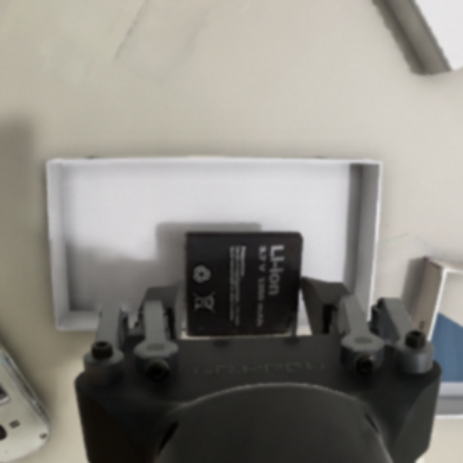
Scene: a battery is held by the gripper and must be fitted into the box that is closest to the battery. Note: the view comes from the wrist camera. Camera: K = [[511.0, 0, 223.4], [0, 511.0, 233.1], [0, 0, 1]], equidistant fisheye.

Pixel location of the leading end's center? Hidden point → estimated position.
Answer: [241, 283]

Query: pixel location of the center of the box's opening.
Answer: [215, 247]

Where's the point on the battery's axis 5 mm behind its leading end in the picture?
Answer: [242, 287]

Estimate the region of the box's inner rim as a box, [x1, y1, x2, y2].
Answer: [47, 162, 379, 327]

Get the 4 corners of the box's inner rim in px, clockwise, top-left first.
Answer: [47, 162], [379, 163], [368, 323], [58, 327]

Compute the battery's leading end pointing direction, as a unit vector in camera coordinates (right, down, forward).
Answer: [-0.01, -0.30, 0.95]

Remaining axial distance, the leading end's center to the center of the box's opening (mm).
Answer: Hard to tell when looking along the axis: roughly 0 to 12 mm. A look from the side would help.

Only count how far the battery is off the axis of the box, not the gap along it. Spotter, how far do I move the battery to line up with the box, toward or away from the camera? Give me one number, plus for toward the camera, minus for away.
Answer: +17.7 mm

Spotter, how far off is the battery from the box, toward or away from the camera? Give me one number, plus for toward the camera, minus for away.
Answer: -17.7 mm

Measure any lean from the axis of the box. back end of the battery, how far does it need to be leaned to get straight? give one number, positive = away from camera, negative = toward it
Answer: -5.6°

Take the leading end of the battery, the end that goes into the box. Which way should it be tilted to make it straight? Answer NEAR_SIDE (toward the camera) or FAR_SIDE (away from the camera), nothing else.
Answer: FAR_SIDE

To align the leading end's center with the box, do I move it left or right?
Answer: left
